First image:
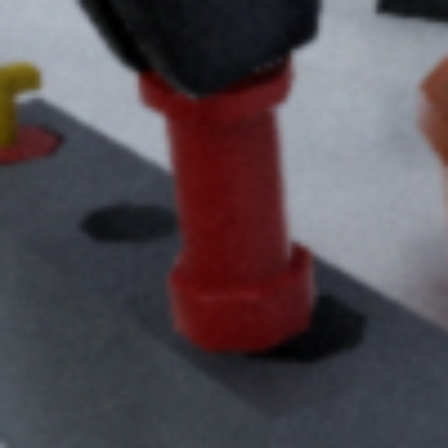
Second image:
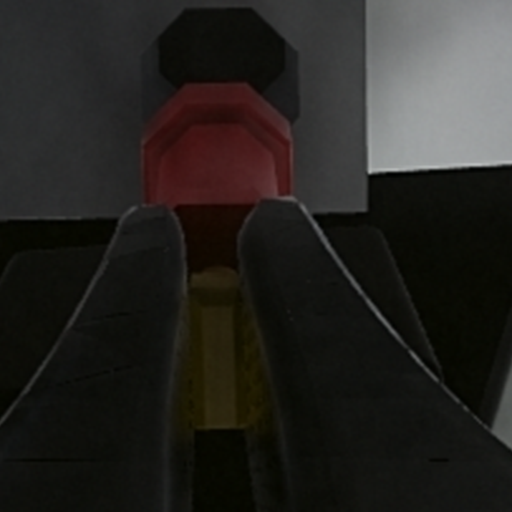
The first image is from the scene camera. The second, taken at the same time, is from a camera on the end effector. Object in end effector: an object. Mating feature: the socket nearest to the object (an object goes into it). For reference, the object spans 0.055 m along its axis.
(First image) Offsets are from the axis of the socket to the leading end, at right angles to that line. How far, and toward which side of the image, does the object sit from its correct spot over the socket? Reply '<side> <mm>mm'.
left 7mm

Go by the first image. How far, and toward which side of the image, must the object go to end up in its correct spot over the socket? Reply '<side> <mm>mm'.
right 7mm

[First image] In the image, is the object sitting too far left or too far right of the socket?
Left

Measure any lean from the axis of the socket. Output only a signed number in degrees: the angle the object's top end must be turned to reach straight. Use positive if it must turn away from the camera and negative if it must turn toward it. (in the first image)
5

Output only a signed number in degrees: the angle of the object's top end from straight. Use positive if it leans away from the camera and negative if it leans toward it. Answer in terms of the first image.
-5

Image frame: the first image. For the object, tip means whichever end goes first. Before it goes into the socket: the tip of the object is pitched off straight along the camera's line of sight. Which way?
Away from the lens

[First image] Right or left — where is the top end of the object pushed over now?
It is pushed over to the left.

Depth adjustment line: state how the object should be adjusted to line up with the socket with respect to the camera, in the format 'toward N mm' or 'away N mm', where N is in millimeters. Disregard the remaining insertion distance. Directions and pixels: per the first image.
away 4 mm

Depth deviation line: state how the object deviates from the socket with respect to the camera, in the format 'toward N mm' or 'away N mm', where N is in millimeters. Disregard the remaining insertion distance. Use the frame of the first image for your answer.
toward 4 mm
